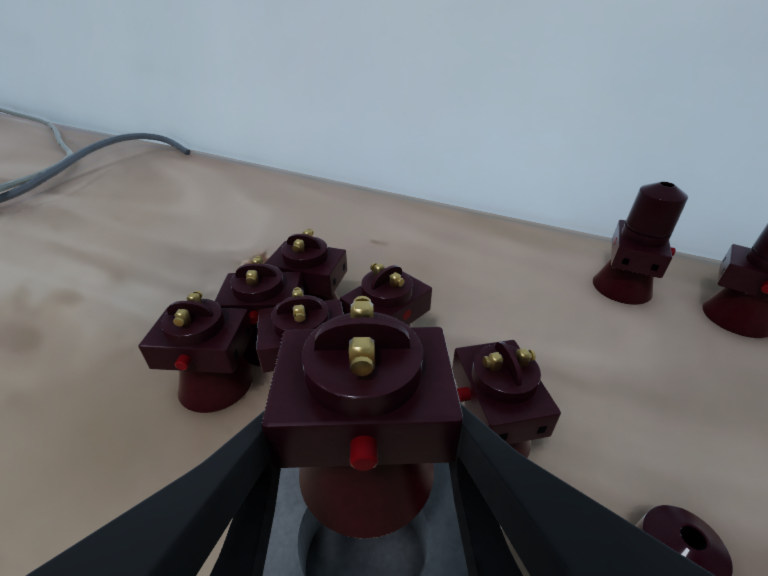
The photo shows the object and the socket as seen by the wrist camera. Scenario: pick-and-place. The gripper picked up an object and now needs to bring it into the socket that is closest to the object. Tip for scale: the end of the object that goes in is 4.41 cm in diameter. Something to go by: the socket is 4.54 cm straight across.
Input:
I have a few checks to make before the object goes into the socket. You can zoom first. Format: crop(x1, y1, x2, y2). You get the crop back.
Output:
crop(110, 146, 540, 576)
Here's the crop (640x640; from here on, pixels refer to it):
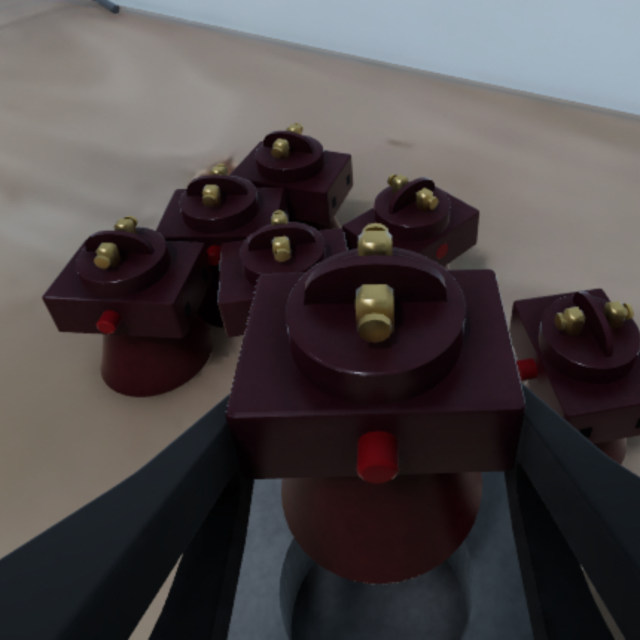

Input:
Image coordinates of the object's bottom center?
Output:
(382, 477)

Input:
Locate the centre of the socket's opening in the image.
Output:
(377, 575)

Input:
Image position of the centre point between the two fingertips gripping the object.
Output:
(379, 409)

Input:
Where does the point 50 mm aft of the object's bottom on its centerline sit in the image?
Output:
(376, 320)

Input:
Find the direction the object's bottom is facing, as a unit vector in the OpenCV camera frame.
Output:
[-0.01, 0.81, 0.59]

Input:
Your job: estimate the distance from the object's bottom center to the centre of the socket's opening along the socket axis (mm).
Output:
26 mm

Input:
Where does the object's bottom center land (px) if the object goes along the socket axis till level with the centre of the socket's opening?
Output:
(384, 533)

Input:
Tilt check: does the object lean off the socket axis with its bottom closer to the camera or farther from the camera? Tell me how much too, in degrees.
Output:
closer, 1 degree

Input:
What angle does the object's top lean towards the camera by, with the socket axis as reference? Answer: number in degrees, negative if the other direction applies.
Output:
-1

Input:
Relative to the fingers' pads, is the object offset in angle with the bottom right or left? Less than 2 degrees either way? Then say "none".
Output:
none

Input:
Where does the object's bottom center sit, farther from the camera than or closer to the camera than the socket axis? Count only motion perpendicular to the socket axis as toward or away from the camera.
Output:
farther

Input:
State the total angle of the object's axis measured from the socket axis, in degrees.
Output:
1 degree
